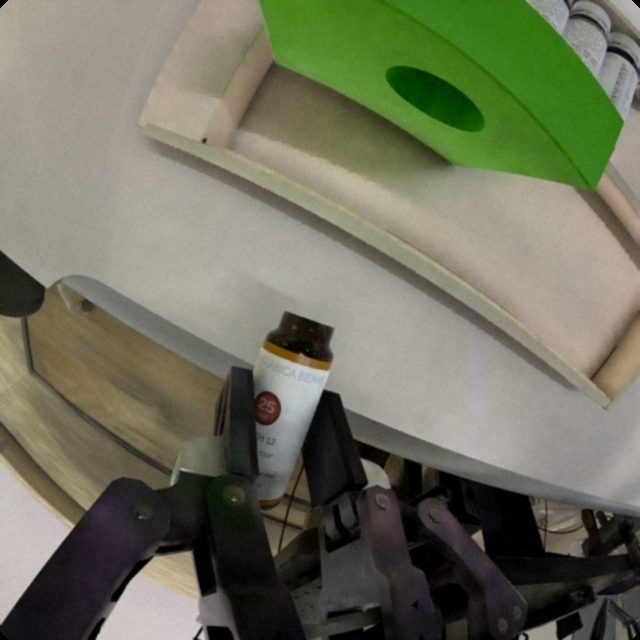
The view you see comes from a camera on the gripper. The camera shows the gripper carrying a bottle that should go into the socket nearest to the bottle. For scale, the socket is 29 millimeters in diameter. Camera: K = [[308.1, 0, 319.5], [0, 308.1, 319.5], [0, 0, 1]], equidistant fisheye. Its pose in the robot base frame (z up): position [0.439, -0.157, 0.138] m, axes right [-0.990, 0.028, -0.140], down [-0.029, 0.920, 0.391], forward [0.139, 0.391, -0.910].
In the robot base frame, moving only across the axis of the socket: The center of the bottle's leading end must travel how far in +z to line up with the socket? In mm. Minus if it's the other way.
10.6
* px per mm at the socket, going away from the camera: 1.3
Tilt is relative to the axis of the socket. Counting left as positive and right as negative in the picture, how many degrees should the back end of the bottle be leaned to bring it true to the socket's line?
11°
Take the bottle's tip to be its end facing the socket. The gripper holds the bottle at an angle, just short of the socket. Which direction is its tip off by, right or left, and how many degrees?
Left, 11 degrees
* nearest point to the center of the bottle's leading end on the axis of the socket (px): [299, 331]
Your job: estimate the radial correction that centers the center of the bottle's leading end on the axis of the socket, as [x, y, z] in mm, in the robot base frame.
[1.1, -0.6, 10.6]
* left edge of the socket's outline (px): [385, 74]
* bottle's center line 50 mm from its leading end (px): [263, 451]
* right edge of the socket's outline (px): [481, 130]
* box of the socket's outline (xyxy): [385, 65, 485, 132]
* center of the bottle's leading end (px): [309, 319]
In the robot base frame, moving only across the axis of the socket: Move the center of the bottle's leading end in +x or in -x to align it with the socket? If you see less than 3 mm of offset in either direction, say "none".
none
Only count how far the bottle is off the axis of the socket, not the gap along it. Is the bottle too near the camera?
No
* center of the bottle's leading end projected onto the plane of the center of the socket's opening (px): [431, 112]
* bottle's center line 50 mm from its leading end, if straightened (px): [255, 413]
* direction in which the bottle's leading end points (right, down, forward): [0.33, -0.94, 0.01]
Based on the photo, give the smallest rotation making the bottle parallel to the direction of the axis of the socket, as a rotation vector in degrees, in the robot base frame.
[-22, 12, -10]
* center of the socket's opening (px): [434, 100]
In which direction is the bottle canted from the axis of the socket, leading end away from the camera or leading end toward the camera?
away
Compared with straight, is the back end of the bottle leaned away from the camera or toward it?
Toward the camera
